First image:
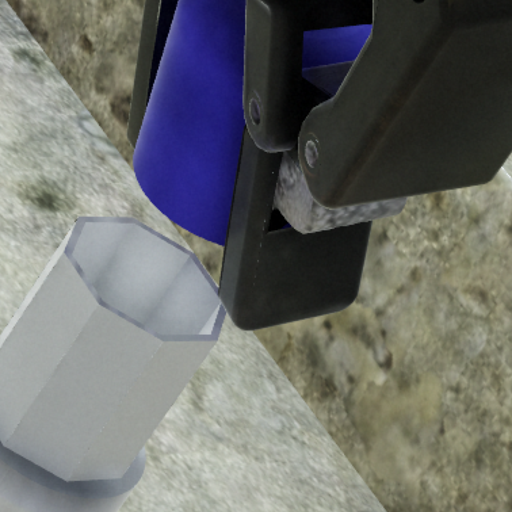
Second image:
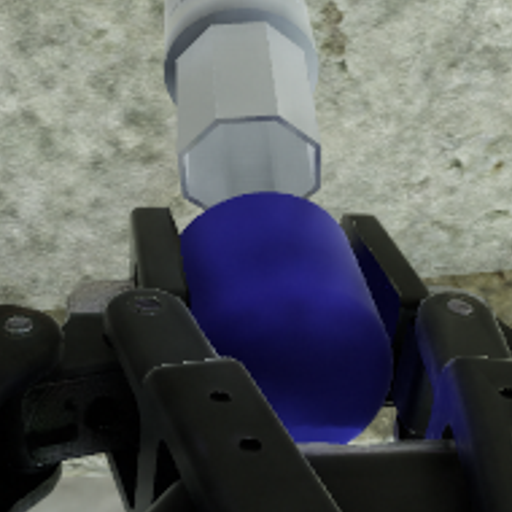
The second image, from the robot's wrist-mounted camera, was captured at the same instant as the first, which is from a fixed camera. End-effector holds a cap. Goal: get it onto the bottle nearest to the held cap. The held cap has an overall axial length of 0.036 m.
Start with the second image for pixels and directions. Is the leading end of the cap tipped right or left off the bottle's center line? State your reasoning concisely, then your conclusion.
Leading end at (259, 276)
30 mm back along its center line: (287, 380)
If it were straight, that would be at (269, 412)
The difference has a component of 19.5 px right
At about 6.08 px/mm, that's 19.5 / 6.08 = 3.2 mm
Its tail end leans asin(3.2 / 30) = 6° that way, so its leading end points left
Final answer: left
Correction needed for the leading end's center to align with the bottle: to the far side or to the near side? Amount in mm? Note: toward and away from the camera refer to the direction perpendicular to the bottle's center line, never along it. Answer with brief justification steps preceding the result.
The second image: leading end at (259, 276), bottle at (249, 172)
The first image: leading end at (244, 181), bottle at (148, 278)
Let g be the gap along the axis, d the offset away from the second image's camera, and s the offset to the right in the second image
s ≈ 0.1 mm
In the second image it looks 19.6 mm out along the axis: 0.68 g + 0.74 d = 19.6
In the first image it looks 4.1 mm across the axis (right is positive): 0.59 d - 0.81 s = 4.1
Solving: g = 21.1 mm, d = 7.1 mm
Final answer: 7.1 mm to the near side
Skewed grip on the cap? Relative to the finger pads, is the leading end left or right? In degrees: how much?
1° right
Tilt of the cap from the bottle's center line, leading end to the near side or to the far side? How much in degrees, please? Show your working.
Leading end at (259, 276)
30 mm back along its center line: (287, 380)
If it were straight, that would be at (269, 412)
The difference has a component of 24.9 px to the near side
At about 3.3 px/mm, that's 24.9 / 3.3 = 7.5 mm
Its tail end leans asin(7.5 / 30) = 14° that way, so its leading end points to the far side
Final answer: 14° to the far side
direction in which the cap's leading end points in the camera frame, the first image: [-0.28, 0.76, 0.59]
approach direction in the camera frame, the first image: [-0.52, 0.71, 0.47]
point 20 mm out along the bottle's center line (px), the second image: (256, 245)
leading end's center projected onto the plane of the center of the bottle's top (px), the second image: (252, 197)
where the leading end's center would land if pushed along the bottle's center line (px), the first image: (179, 276)
